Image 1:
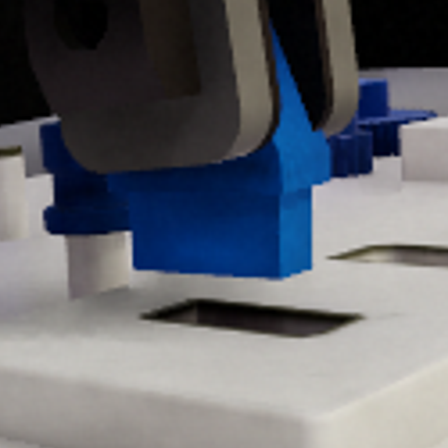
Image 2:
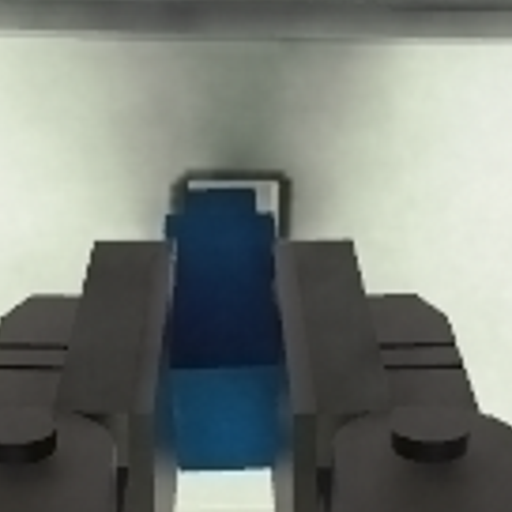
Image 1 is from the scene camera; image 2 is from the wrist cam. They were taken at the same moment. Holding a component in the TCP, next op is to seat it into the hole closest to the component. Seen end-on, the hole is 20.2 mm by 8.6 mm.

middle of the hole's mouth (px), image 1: (248, 316)
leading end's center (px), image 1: (221, 269)
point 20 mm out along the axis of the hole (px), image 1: (237, 122)
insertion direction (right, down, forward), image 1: [0.07, 0.98, 0.17]
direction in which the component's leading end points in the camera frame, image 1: [0.06, 0.98, 0.18]
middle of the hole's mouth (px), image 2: (230, 279)
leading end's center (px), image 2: (227, 275)
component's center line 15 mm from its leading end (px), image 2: (229, 353)
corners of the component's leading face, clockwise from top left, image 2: (183, 189), (255, 183), (268, 358), (200, 363)
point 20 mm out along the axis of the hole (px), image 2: (233, 381)
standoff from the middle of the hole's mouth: 4.8 mm
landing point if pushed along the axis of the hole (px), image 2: (226, 253)
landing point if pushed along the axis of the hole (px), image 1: (224, 315)

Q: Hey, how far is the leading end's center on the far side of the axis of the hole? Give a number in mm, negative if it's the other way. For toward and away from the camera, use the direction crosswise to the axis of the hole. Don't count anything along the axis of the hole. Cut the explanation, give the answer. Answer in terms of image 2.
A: -2.7

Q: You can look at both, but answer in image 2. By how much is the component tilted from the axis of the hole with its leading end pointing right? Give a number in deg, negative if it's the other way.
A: -0.1

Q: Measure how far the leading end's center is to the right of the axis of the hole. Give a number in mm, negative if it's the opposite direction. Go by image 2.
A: -0.3

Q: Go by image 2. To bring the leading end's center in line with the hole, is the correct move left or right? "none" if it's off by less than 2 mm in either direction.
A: none

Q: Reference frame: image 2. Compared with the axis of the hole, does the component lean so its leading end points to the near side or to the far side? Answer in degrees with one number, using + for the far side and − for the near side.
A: -0.5

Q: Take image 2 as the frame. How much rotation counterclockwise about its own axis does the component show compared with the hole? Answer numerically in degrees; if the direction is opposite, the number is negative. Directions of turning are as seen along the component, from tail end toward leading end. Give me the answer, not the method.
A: 5.7

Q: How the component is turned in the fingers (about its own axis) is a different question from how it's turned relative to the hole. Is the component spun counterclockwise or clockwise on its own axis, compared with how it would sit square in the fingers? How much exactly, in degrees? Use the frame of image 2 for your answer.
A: counterclockwise, 4.2 degrees
